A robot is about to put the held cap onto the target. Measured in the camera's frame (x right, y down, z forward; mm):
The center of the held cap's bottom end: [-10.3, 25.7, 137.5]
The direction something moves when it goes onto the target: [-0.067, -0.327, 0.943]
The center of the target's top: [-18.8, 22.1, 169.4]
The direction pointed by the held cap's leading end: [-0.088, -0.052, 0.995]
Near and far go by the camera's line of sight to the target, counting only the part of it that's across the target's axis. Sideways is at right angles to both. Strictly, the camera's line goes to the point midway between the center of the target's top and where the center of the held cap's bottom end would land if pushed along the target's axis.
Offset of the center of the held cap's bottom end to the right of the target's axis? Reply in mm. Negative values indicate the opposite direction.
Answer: 5.8

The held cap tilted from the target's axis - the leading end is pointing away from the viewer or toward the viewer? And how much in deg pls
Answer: 16.1 deg away

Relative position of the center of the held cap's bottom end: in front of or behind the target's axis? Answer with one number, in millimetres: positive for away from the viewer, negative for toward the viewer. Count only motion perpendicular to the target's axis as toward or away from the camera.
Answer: -7.5

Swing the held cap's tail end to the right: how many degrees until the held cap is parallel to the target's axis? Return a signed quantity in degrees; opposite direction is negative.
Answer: -0.2
